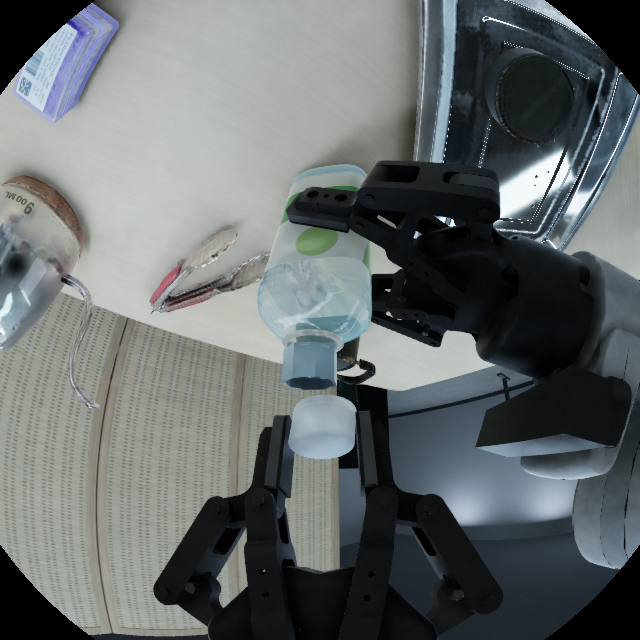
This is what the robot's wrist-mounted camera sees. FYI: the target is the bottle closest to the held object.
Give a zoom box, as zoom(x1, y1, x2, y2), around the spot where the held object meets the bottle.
zoom(260, 360, 390, 490)
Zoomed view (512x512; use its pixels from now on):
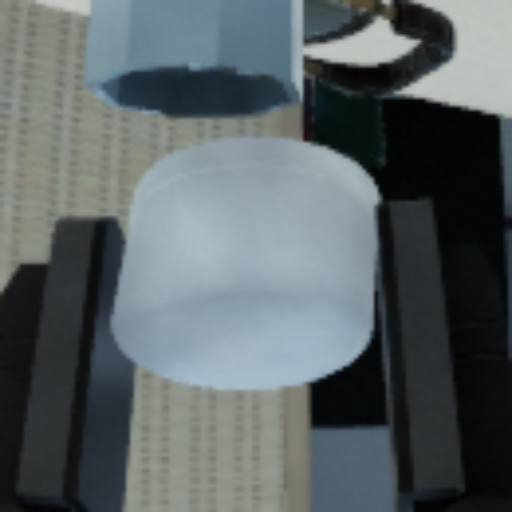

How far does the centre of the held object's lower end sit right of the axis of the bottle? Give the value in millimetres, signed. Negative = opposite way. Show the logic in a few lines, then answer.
Leading end at [256, 206], bottle at [196, 94]
Gap along the axis ≈ 12.4 mm
Pushed straight on, it lands at [257, 115]
Its miss has a component of 61.6 px right
Scale that way ≈ 7.78 px/mm
Offset = 61.6 / 7.78 = 7.9 mm
Answer: 7.9

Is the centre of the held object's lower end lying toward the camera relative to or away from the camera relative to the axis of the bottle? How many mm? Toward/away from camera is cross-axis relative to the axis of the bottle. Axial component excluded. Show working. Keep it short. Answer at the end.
Leading end at [256, 206], bottle at [196, 94]
Gap along the axis ≈ 12.4 mm
Pushed straight on, it lands at [257, 115]
Its miss has a component of 19.7 px away from the camera
Scale that way ≈ 1.84 px/mm
Offset = 19.7 / 1.84 = 10.7 mm
Answer: away, 10.7 mm

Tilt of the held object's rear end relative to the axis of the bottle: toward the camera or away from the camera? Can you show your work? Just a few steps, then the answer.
If it were straight, the held object would be seen about 82° from end-on
It's seen about 58° from end-on
Its rear end leans 82 - 58 = 24° toward the camera, so its leading end points away from the camera
Answer: toward

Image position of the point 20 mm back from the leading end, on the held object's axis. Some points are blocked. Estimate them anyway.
[255, 343]

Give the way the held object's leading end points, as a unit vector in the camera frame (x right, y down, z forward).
[0.02, -0.62, 0.79]

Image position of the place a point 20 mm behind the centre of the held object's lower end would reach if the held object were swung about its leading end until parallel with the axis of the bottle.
[253, 357]
